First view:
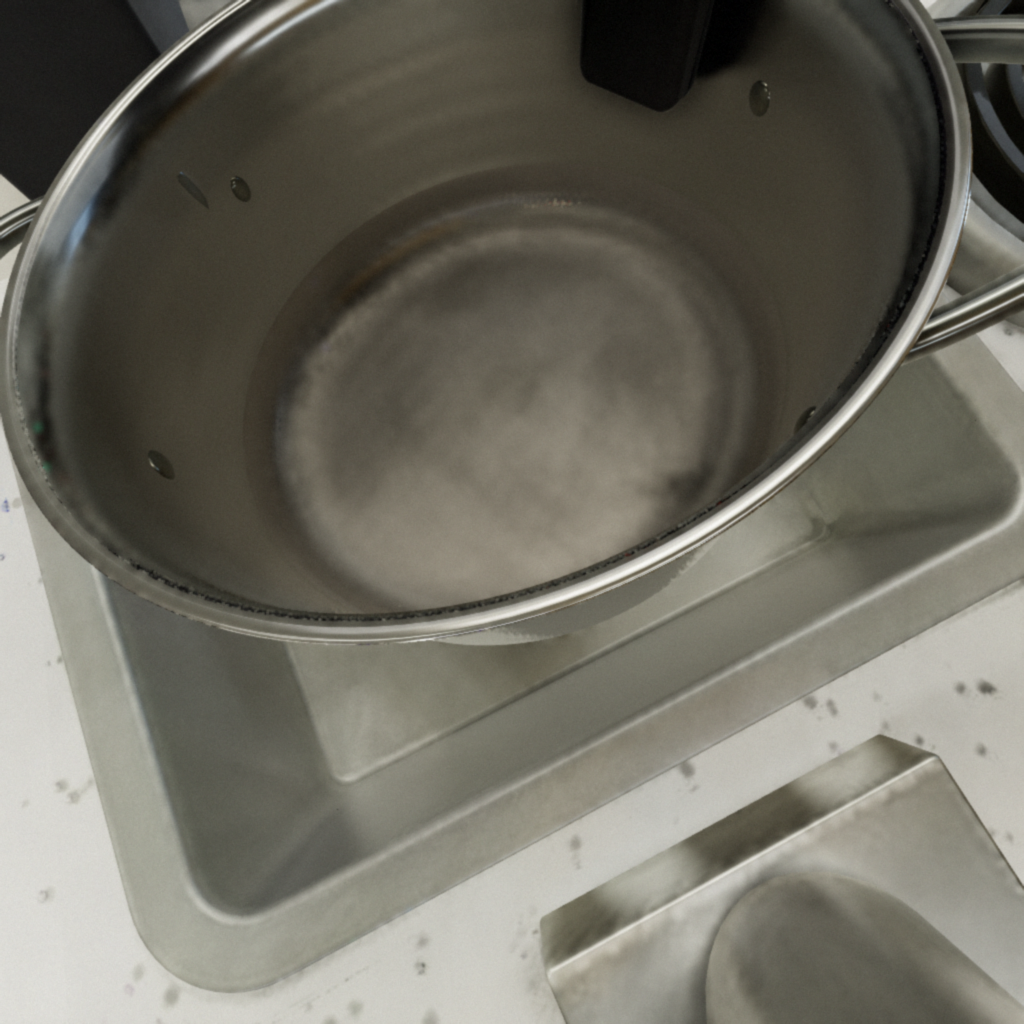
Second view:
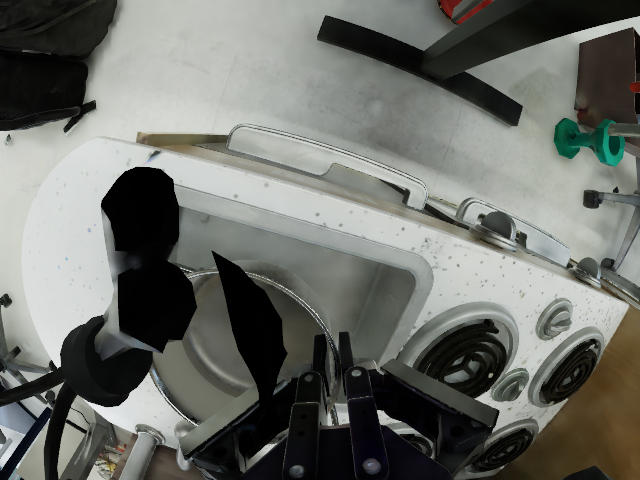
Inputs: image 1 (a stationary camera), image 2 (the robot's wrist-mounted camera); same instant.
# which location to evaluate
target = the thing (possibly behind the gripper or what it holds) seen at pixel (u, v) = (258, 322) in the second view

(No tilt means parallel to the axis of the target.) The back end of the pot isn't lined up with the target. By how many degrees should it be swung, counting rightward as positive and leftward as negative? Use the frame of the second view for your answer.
+6°
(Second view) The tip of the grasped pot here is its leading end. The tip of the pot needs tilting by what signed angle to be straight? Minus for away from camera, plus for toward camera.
+10°
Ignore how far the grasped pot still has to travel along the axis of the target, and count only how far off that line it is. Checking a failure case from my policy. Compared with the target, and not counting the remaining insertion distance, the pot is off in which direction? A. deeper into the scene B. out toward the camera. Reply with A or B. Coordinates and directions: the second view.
B
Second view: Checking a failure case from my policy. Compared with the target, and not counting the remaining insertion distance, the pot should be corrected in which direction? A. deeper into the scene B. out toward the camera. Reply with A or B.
A
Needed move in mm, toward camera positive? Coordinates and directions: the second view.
-1 mm
